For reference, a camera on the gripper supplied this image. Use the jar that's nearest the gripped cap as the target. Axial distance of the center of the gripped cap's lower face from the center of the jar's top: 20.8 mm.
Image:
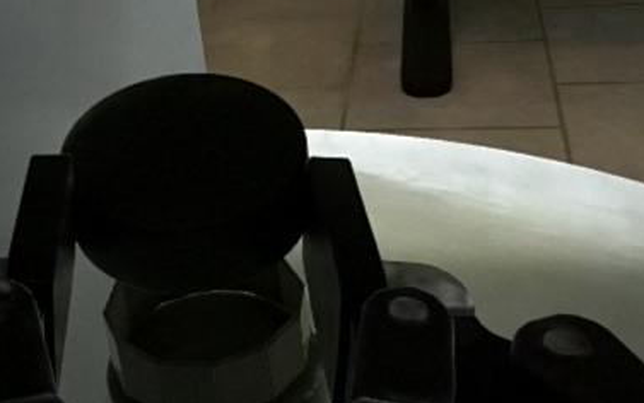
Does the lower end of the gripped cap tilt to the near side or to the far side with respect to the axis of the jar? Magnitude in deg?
far side, 11°
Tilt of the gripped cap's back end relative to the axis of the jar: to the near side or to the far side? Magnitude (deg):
near side, 11°
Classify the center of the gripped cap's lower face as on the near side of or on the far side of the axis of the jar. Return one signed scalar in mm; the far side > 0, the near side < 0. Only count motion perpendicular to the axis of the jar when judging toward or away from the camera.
-0.1
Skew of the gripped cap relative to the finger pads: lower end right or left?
right
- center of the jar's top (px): x=203, y=298
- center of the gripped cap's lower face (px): x=190, y=205
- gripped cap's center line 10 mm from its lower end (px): x=183, y=163
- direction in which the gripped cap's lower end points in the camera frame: [0.15, 0.84, 0.53]
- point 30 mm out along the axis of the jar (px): x=181, y=161
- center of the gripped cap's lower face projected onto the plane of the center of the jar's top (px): x=205, y=298
